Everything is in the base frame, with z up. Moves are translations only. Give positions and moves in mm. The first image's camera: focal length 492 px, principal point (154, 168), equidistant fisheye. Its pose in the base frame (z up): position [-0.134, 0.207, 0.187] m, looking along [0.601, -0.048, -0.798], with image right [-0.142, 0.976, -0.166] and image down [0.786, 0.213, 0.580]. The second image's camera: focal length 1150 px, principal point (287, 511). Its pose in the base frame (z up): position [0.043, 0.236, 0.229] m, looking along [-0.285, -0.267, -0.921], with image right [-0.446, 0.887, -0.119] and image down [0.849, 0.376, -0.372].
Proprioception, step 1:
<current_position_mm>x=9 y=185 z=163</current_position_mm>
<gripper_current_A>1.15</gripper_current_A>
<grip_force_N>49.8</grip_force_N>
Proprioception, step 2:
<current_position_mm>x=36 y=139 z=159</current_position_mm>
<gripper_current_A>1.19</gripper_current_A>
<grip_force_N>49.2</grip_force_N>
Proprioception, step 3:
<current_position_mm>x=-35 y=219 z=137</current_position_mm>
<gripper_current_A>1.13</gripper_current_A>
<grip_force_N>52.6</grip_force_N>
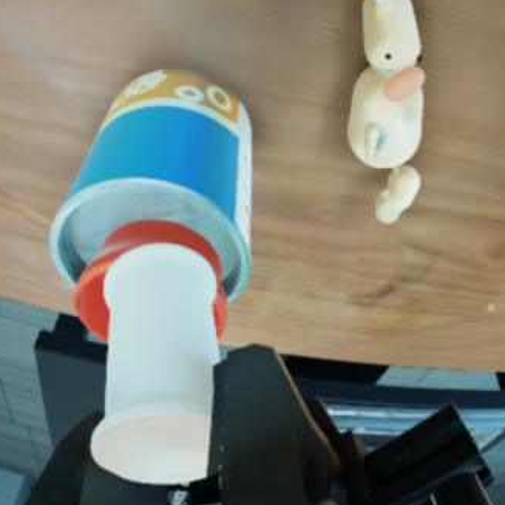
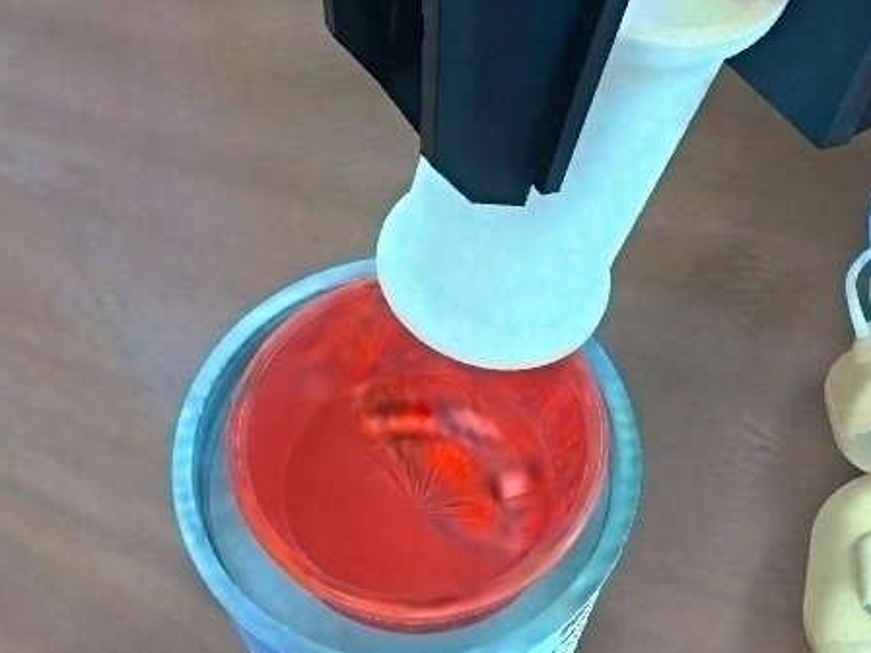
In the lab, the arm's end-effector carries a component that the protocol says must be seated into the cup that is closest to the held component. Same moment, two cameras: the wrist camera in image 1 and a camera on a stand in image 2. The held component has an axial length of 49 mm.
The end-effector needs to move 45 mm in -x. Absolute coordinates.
x=-80 y=219 z=137

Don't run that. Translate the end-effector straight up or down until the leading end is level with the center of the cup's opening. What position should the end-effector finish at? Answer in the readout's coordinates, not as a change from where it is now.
x=-35 y=219 z=132
